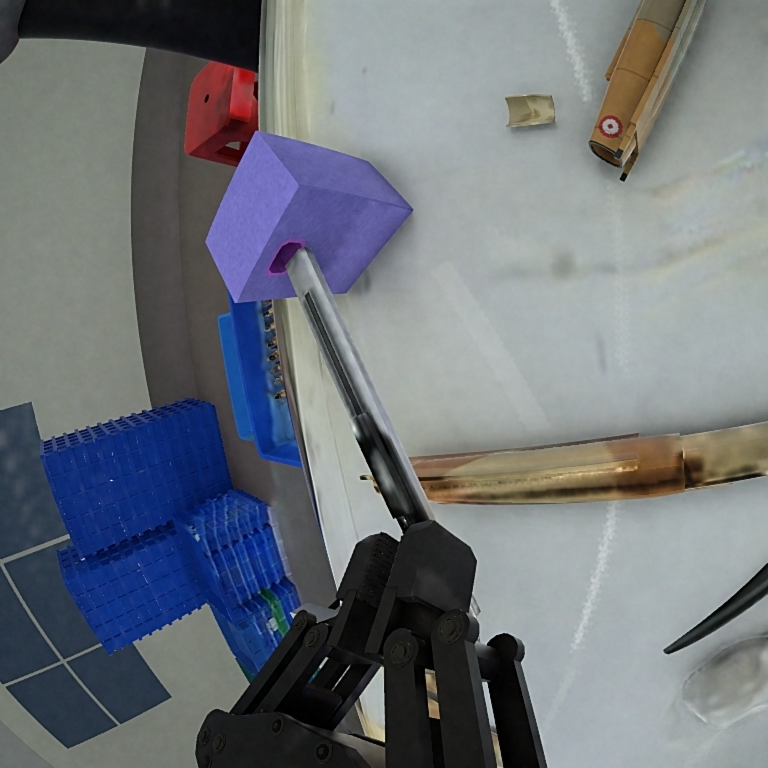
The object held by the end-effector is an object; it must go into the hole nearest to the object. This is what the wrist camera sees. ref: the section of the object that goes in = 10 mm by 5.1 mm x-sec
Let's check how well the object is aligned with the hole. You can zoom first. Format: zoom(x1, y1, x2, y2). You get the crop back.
zoom(230, 190, 410, 370)
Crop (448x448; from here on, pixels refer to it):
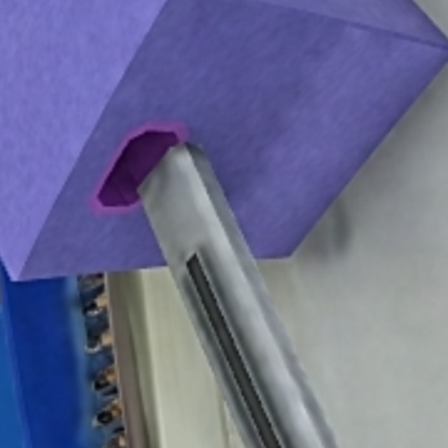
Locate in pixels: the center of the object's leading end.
[169, 171]
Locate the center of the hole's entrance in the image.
[137, 169]
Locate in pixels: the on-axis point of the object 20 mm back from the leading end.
[229, 308]
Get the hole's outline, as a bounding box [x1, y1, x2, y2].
[97, 130, 179, 206]
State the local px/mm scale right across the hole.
8.1
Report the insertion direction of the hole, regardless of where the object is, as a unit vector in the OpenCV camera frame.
[-0.54, -0.82, 0.20]
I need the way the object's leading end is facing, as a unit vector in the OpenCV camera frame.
[-0.42, -0.89, 0.19]
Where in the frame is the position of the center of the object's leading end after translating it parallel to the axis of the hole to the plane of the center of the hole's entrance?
[153, 145]
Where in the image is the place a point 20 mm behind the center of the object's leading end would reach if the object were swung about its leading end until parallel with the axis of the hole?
[251, 296]
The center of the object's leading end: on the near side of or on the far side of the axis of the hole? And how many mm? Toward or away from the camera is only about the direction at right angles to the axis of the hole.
2.5 mm to the near side
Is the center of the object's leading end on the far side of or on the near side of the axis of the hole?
Near side
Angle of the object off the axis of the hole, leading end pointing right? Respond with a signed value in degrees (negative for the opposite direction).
8
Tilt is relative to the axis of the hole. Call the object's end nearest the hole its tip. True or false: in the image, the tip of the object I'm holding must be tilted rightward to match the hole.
False
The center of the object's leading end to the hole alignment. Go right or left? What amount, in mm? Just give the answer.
3.2 mm left
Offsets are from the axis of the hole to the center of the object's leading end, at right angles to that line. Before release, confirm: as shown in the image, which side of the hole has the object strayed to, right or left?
Right
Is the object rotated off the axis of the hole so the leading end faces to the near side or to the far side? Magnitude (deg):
1° to the near side
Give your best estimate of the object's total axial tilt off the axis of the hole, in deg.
8
